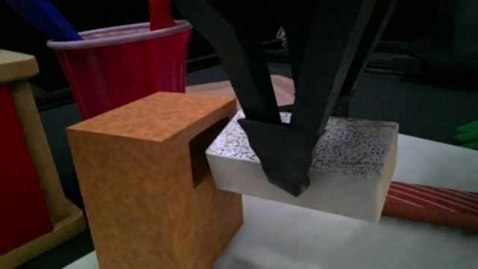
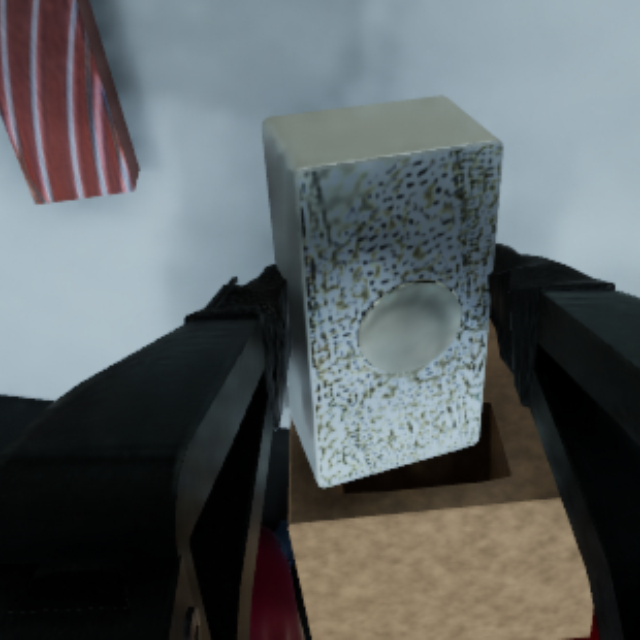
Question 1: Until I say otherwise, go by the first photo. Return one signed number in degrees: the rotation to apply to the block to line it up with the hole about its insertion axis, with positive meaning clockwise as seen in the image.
16.2
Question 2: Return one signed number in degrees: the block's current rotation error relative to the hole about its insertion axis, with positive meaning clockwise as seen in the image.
-16.2
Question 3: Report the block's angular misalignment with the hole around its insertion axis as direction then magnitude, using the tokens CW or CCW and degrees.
CCW 16.2
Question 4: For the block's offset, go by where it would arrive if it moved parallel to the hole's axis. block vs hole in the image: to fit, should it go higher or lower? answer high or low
low
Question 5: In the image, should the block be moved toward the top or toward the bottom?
Bottom
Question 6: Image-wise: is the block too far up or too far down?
Too far up
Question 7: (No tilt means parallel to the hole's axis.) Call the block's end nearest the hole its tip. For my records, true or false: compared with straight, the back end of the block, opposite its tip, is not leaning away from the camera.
True
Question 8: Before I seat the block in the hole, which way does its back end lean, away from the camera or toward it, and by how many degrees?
Toward the camera, by 3.6 degrees.
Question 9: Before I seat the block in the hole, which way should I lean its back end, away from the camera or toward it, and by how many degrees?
Away from the camera, by 3.6 degrees.
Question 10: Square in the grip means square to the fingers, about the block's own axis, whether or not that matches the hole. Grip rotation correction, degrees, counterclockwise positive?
-16.6°
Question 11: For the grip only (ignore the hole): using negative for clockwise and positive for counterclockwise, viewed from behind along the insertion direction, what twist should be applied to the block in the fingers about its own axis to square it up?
-16.6°
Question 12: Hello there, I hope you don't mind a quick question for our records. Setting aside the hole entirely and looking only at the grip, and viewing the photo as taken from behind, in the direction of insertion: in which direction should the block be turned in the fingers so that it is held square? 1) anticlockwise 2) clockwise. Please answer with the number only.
2
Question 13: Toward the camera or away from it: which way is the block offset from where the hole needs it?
Away
